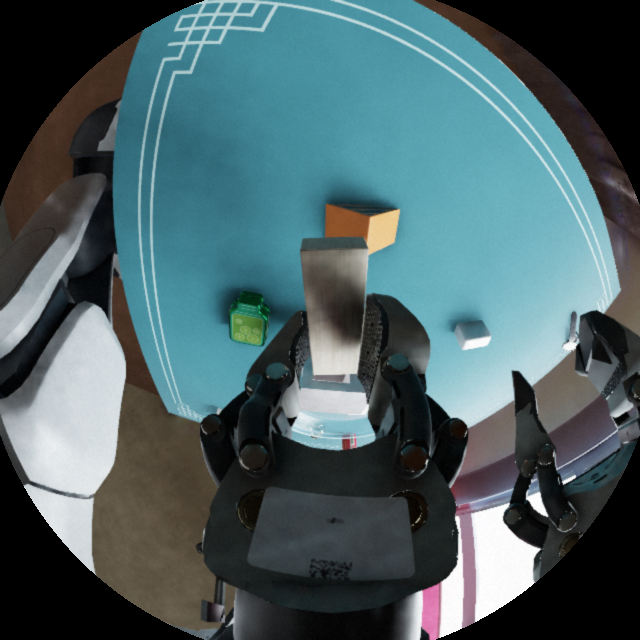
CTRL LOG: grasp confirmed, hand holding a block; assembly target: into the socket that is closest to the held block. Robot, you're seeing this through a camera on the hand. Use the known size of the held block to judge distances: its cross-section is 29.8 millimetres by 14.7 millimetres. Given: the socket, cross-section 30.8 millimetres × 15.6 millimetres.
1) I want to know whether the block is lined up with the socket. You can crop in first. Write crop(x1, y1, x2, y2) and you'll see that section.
crop(250, 200, 490, 440)
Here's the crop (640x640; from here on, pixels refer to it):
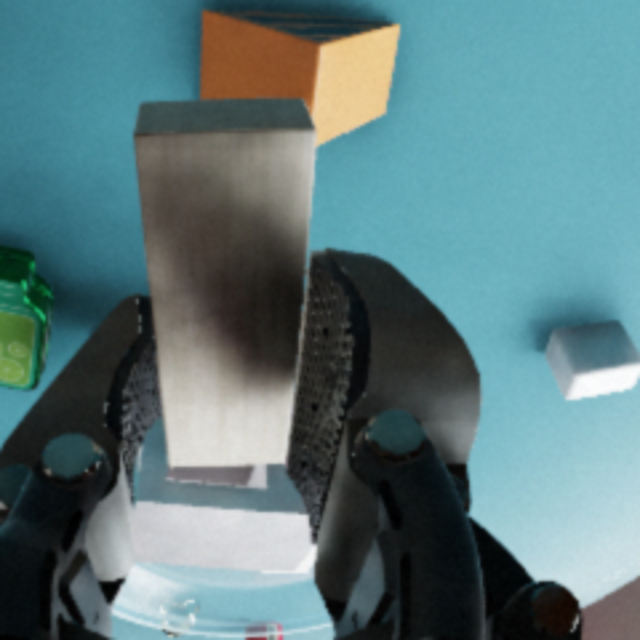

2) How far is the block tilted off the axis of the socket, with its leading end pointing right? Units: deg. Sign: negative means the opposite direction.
11.7

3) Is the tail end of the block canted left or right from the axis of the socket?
Left

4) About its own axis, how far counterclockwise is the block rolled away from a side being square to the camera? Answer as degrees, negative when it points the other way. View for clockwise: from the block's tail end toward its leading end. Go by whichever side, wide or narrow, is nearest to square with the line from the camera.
2.3

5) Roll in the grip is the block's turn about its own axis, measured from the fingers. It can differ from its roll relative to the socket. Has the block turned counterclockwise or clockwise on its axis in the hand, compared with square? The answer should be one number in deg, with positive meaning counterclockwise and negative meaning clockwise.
2.1

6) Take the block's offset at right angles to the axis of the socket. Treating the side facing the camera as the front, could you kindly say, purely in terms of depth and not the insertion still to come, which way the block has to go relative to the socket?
Toward the back

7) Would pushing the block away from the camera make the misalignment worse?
No
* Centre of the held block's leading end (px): (226,443)
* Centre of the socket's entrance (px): (217,463)
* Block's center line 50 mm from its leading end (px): (225,296)
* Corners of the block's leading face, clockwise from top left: (170,423), (279,420), (285,464), (168,468)
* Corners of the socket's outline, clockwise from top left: (168,437), (264,447), (267,489), (166,479)
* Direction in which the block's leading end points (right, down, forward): [0.05, 0.75, 0.66]
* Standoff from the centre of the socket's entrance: 25.9 mm
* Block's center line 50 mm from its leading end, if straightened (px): (274,304)
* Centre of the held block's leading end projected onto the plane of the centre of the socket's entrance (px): (208,492)
